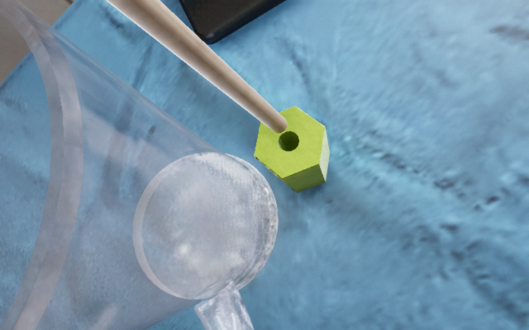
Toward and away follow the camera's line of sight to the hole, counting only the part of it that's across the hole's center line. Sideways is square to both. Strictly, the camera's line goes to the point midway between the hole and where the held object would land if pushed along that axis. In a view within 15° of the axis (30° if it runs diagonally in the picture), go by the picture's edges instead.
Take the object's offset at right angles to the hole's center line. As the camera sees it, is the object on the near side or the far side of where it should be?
the far side

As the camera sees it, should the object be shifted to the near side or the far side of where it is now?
the near side

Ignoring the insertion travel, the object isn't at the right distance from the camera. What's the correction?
Bring it closer to the camera.

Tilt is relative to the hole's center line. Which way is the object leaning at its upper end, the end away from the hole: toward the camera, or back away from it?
Back away from it

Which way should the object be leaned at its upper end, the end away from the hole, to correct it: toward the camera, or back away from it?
Toward the camera

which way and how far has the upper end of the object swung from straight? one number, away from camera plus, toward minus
+5°

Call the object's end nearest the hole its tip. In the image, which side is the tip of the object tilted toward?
Right

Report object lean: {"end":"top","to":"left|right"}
{"end":"top","to":"left"}
